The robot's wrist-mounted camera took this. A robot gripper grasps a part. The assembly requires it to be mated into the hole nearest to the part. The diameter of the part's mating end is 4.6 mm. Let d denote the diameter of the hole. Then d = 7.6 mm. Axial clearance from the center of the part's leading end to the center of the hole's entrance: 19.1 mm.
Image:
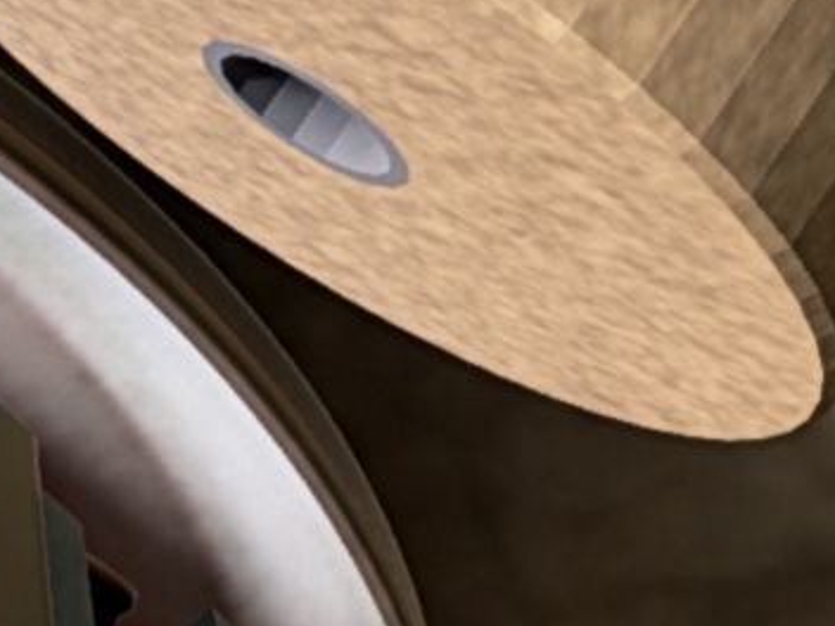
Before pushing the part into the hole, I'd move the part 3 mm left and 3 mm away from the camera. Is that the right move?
Not yet. Tilt the part's rear end 2° towards the camera, pivoting on its leading end. Then make that move, and guide it straight in.
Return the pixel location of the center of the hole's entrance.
(304, 115)
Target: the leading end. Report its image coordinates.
(90, 559)
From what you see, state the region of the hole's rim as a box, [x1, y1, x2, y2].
[220, 54, 389, 175]
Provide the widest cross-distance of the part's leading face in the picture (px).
128
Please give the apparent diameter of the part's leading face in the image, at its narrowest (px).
8
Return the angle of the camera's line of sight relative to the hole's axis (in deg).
74
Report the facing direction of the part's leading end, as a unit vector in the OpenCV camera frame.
[0.59, -0.81, 0.03]
